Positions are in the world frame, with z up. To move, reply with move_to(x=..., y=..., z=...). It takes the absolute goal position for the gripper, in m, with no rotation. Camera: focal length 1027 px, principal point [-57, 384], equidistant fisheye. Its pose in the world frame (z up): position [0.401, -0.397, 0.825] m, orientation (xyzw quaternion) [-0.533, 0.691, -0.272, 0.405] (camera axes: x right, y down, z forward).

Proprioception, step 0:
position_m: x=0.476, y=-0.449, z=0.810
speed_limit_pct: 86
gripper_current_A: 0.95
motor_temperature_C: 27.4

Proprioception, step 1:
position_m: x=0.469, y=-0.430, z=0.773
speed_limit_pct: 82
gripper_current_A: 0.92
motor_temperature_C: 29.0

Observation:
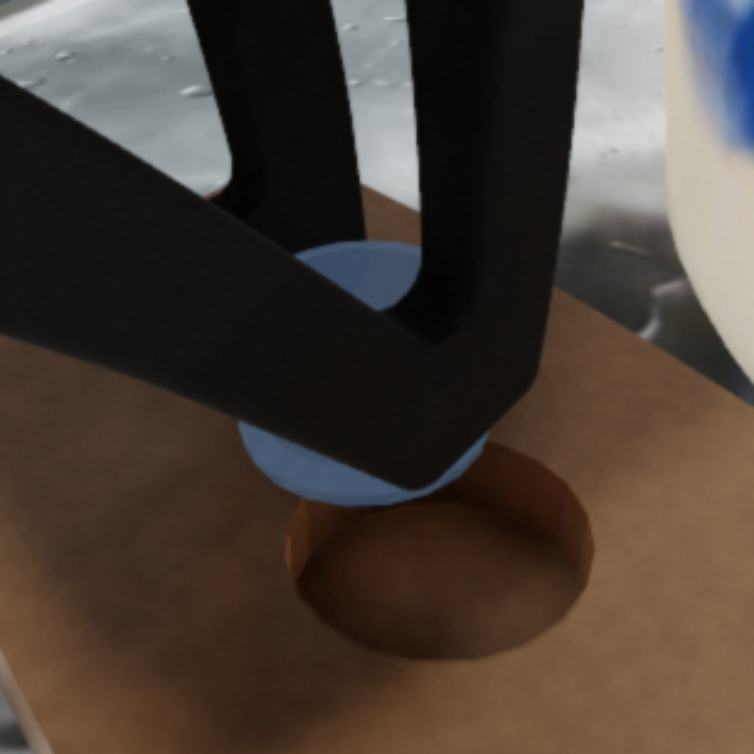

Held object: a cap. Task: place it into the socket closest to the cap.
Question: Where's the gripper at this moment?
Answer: x=0.469, y=-0.430, z=0.773

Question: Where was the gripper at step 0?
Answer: x=0.476, y=-0.449, z=0.810

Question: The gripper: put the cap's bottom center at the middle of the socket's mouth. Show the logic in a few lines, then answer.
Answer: Now at x=0.469, y=-0.430, z=0.773
Move by x=-0.015, y=0.000, z=-0.001
x: 0.469 - 0.015 = 0.454
y: -0.430 + 0.000 = -0.430
z: 0.773 - 0.001 = 0.772
So: move_to(x=0.454, y=-0.430, z=0.772)
